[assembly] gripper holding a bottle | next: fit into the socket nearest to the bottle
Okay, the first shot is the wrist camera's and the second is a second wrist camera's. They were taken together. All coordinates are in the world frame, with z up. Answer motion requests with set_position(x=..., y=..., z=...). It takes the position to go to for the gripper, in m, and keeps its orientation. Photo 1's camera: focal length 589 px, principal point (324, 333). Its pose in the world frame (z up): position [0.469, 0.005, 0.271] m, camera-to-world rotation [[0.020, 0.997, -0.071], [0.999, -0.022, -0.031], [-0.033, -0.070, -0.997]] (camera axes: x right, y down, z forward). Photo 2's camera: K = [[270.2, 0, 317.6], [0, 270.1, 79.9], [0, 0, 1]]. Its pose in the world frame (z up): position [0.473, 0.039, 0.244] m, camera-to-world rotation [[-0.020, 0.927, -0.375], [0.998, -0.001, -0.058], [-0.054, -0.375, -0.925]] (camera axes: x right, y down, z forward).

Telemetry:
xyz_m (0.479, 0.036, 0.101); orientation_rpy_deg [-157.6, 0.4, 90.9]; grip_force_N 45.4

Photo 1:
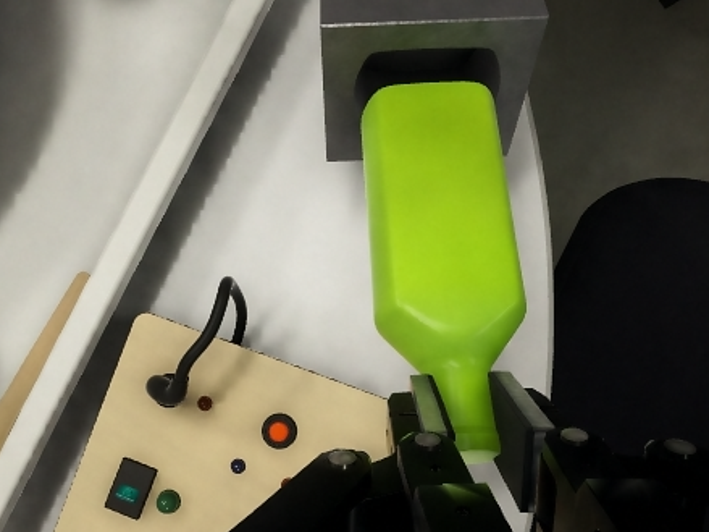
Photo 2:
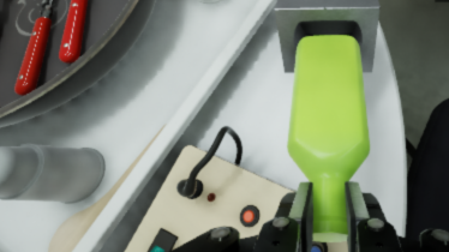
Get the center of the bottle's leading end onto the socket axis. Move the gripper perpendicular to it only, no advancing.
set_position(x=0.477, y=0.036, z=0.106)
